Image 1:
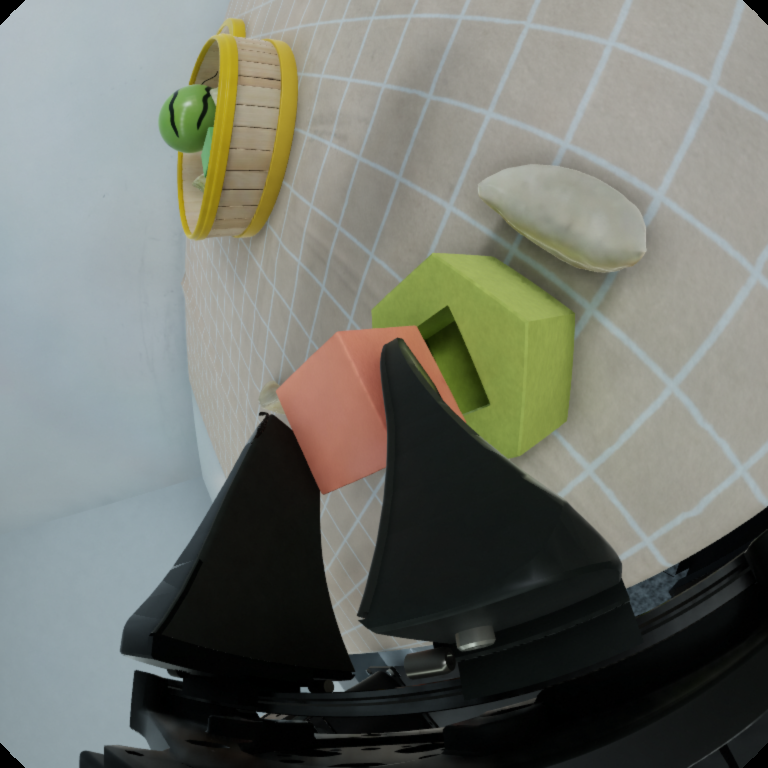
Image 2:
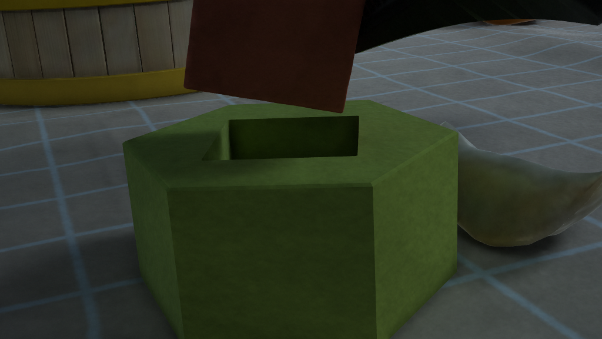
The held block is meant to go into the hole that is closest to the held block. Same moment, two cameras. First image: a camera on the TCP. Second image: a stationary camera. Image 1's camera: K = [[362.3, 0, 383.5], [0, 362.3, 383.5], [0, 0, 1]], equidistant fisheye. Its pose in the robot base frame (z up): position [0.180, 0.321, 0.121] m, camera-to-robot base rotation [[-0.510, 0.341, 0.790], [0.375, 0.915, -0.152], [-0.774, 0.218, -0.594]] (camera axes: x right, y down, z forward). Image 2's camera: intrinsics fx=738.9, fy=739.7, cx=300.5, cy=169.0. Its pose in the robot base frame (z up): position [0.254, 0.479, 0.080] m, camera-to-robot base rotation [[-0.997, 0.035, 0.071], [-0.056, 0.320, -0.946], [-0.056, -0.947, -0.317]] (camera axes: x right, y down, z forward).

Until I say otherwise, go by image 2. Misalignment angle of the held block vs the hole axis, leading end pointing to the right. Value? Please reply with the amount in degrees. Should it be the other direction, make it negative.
-13
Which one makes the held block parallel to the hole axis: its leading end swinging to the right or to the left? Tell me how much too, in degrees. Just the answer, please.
13° right
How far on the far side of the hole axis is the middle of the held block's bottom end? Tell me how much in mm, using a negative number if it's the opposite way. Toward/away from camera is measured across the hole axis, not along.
-3.9
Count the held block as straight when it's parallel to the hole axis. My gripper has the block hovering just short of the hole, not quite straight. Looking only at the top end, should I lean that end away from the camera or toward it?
Away from the camera.
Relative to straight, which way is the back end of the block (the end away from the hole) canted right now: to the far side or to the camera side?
Camera side
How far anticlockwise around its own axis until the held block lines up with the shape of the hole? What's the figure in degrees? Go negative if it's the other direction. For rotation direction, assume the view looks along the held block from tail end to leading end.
-5
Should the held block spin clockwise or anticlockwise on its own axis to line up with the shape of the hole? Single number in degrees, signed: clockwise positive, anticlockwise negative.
5
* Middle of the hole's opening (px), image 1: [435, 372]
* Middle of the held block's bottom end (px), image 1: [404, 396]
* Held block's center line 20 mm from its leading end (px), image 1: [364, 409]
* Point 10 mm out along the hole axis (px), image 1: [415, 378]
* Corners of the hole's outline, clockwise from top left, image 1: [390, 346], [447, 304], [491, 405], [423, 430]
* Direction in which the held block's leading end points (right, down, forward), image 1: [0.63, -0.17, 0.76]
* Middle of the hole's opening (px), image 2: [286, 136]
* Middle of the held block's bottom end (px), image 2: [266, 82]
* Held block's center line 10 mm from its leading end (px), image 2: [273, 40]
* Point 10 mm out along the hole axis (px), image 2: [283, 96]
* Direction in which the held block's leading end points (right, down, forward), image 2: [-0.17, 0.92, 0.35]
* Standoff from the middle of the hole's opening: 14.5 mm
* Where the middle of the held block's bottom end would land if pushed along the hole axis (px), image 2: [270, 141]
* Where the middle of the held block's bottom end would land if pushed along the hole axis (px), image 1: [434, 386]
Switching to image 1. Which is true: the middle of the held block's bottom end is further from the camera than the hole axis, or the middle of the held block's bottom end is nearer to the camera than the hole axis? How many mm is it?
2.7 mm further
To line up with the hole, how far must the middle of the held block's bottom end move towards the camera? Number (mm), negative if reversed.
2.7
